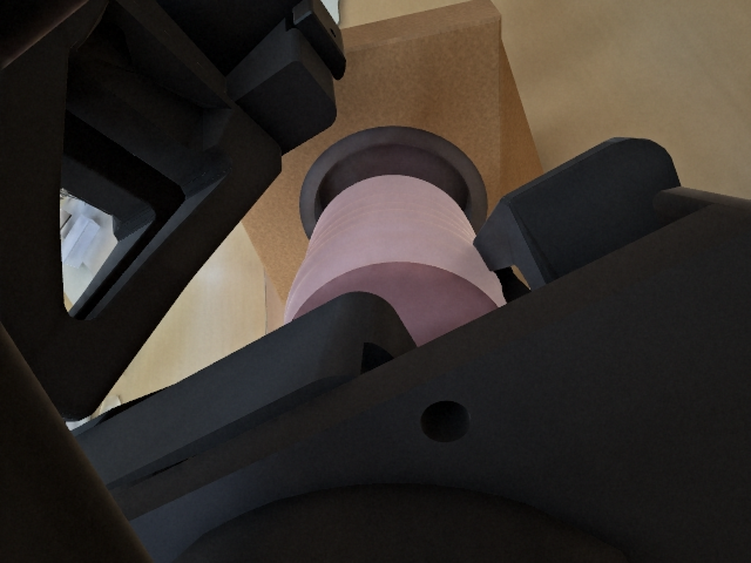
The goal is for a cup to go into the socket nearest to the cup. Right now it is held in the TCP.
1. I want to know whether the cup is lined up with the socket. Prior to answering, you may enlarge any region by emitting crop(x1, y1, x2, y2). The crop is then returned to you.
crop(90, 20, 510, 440)
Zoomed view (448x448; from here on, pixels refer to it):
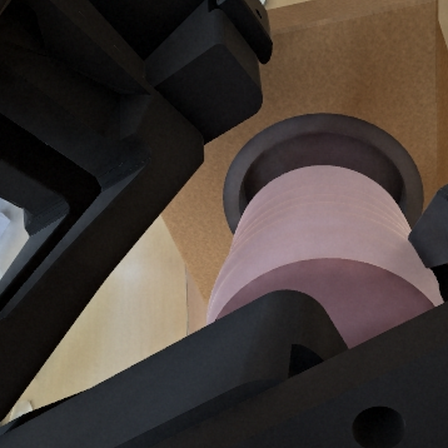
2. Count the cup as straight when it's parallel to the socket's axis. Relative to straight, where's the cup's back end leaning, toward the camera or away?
It's leaning toward the camera.
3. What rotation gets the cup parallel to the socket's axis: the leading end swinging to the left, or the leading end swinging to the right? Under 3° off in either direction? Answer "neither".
neither
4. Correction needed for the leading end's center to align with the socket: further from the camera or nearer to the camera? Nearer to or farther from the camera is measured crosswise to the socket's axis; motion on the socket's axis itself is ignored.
nearer
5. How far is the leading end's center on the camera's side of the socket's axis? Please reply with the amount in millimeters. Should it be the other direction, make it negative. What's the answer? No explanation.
-8
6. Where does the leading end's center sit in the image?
(322, 254)
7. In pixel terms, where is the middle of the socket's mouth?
(322, 210)
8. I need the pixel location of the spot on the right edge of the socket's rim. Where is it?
(406, 211)
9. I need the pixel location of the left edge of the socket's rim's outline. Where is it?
(239, 208)
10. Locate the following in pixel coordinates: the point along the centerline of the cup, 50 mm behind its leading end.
(321, 298)
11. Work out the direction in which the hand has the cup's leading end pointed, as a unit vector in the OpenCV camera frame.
[0.04, -0.36, 0.93]
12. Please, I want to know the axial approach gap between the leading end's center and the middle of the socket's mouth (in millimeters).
22 mm
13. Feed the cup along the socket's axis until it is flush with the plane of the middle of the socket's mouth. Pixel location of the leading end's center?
(322, 224)
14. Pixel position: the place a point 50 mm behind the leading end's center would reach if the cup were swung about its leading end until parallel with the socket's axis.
(319, 342)
